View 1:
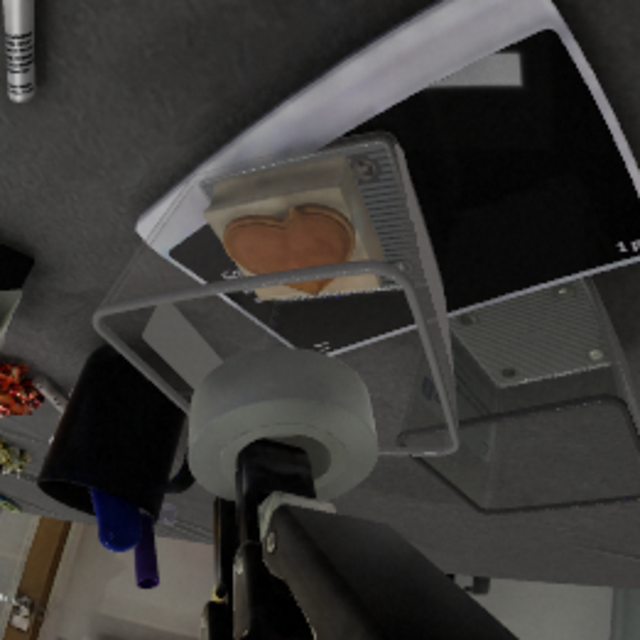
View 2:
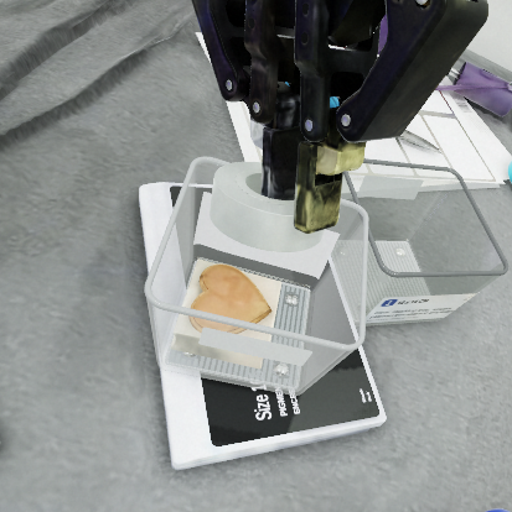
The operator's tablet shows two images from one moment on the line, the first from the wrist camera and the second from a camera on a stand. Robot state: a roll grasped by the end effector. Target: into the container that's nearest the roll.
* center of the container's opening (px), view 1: (288, 389)
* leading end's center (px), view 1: (280, 410)
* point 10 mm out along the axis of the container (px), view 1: (282, 416)
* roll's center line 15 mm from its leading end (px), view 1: (282, 451)
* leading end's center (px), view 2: (267, 222)
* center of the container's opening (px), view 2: (274, 245)
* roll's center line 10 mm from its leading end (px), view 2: (271, 203)
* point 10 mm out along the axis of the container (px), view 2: (279, 232)
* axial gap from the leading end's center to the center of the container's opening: 11.8 mm
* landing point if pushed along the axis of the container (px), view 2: (262, 237)
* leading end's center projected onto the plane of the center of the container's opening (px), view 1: (287, 378)

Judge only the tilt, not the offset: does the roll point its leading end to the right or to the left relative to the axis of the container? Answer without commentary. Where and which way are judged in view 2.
right

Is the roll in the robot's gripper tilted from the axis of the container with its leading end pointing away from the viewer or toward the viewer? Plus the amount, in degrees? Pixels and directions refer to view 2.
toward, 17 degrees

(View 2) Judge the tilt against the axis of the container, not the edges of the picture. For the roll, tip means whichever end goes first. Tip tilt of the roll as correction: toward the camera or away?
As correction, the tip should be tilted 17° away from the camera.

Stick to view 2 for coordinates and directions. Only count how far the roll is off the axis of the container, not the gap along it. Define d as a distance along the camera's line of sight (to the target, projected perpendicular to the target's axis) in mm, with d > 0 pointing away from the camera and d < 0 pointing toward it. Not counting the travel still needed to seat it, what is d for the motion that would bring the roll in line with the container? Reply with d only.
-1.9

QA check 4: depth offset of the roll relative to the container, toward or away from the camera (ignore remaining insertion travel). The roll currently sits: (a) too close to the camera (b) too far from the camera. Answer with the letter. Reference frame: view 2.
b

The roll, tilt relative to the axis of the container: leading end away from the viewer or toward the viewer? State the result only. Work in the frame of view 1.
away

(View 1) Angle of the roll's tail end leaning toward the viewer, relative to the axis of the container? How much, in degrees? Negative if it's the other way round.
14
